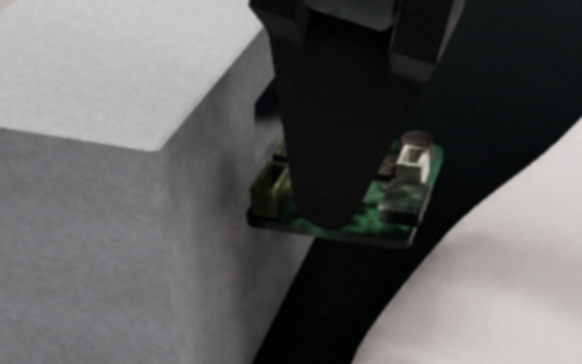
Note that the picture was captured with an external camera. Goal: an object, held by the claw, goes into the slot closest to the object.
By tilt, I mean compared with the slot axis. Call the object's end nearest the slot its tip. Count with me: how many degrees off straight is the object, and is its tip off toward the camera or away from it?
2 degrees, away from the camera.
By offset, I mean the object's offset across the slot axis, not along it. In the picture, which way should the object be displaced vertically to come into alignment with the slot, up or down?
Up
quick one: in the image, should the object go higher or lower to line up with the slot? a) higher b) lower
a
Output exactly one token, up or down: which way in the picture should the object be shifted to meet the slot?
up
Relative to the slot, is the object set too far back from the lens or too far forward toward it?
Too far forward toward the lens, 10.9 mm.
